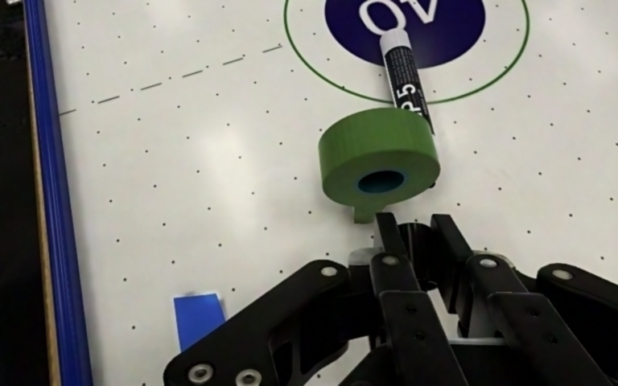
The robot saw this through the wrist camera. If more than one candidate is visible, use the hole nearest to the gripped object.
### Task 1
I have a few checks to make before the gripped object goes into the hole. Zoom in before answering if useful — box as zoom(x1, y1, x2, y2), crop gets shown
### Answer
zoom(320, 110, 480, 270)
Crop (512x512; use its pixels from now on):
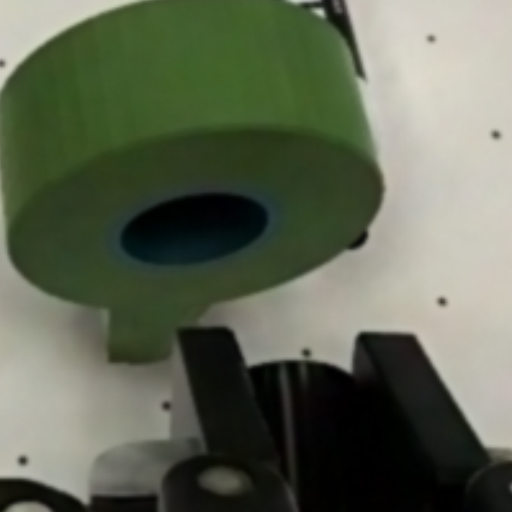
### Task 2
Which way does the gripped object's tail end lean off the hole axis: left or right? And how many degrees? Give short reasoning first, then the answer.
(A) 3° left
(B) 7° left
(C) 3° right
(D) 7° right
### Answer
Leading end at [288, 383]
10 mm back along its center line: [294, 459]
If it were straight, that would be at [304, 459]
The difference has a component of 10.3 px left
At about 8.39 px/mm, that's 10.3 / 8.39 = 1.2 mm
Its tail end leans asin(1.2 / 10) = 7° that way, so its leading end points right
Answer: B
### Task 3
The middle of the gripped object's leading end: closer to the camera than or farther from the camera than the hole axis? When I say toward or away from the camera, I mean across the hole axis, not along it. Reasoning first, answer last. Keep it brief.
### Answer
Leading end at [288, 383], hole at [193, 231]
Gap along the axis ≈ 24.8 mm
Pushed straight in, it lands at [252, 211]
Its miss has a component of 7.6 px closer to the camera
Scale that way ≈ 3.41 px/mm
Offset = 7.6 / 3.41 = 2.2 mm
Answer: Closer
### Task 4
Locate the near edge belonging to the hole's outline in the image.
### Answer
[185, 196]
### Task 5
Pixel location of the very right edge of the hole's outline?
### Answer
[268, 216]
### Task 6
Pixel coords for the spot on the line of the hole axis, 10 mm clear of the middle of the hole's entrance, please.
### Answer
[206, 296]
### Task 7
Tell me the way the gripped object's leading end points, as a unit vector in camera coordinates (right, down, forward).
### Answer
[0.04, -0.89, 0.45]
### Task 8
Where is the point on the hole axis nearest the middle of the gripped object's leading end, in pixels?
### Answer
[225, 400]
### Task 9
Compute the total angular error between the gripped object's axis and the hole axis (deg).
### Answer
7
